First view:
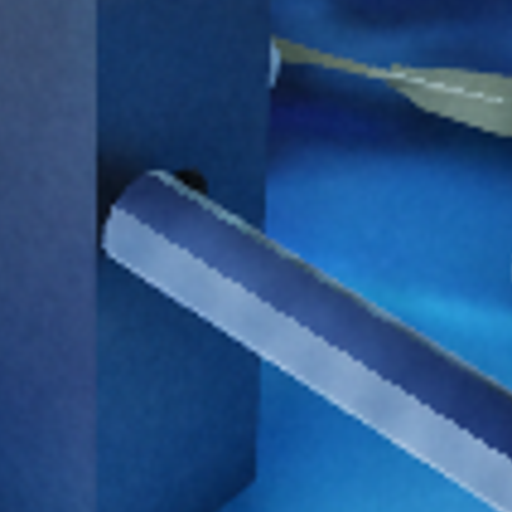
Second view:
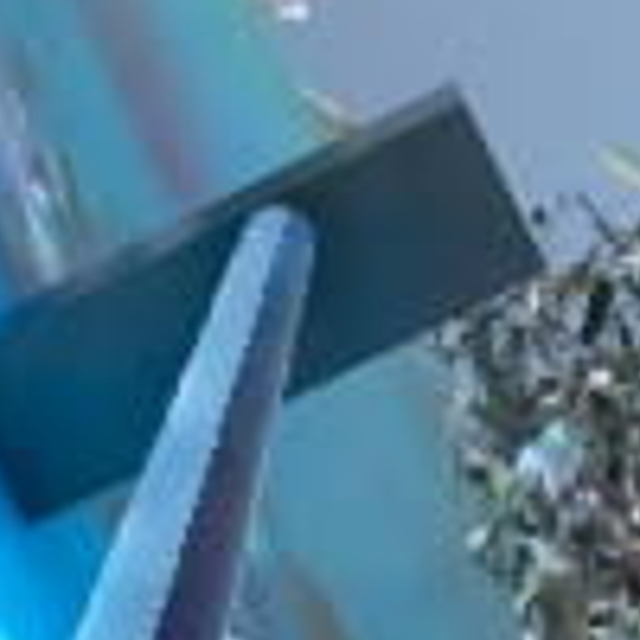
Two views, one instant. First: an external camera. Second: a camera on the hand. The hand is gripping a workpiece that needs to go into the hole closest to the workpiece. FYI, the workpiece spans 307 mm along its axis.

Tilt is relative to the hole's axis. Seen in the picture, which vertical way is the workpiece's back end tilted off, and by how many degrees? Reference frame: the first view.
Down, 2°

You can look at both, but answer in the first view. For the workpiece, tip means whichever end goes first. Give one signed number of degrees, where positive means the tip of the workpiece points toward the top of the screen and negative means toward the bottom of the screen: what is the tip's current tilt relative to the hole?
2

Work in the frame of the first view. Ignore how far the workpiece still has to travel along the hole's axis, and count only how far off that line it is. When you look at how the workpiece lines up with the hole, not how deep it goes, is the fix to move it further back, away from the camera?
Yes
